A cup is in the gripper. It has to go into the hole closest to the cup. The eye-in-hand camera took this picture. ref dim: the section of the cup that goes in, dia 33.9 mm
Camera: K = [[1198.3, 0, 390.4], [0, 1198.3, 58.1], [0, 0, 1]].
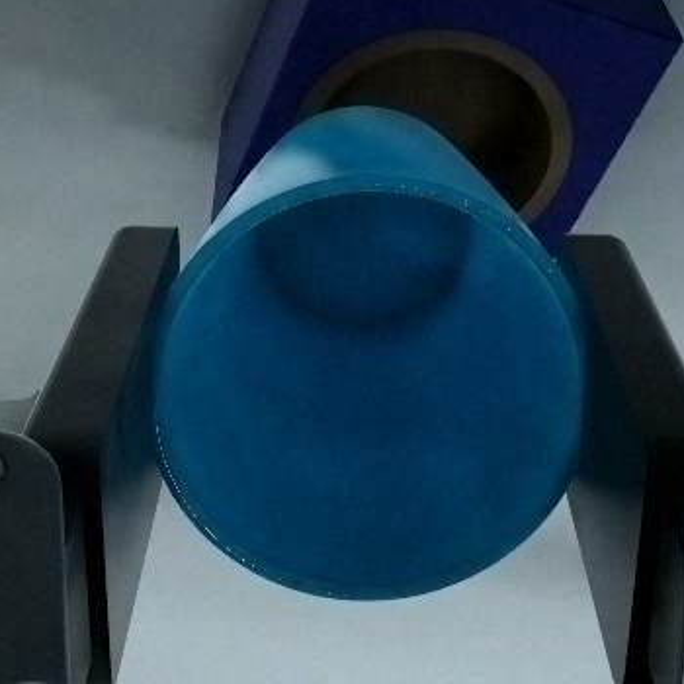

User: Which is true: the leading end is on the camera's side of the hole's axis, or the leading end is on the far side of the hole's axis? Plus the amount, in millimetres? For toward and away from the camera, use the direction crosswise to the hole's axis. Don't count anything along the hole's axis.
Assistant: camera's side, 1.0 mm
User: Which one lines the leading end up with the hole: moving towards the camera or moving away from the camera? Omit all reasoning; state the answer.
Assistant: away
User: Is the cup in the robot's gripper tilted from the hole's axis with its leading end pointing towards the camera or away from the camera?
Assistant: away
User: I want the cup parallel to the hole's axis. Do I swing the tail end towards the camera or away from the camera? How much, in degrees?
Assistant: away, 22°
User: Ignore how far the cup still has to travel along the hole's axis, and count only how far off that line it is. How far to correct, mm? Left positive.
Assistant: -10.4 mm
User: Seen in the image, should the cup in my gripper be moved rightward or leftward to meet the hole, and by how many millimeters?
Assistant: Rightward, 10.4 mm
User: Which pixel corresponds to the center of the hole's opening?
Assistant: (431, 152)
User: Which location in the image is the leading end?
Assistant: (362, 218)
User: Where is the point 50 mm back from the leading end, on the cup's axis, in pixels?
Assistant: (370, 380)
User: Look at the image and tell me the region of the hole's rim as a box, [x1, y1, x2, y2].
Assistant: [309, 48, 551, 247]
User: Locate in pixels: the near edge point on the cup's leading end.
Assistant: (348, 104)
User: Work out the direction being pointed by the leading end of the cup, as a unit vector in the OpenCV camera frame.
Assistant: [-0.04, -0.16, 0.99]
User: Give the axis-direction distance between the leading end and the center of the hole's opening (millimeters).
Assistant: 14.4 mm
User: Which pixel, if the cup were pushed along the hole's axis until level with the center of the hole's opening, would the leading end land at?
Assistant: (358, 154)
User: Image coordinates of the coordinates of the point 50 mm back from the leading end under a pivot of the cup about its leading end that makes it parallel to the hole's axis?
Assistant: (383, 545)
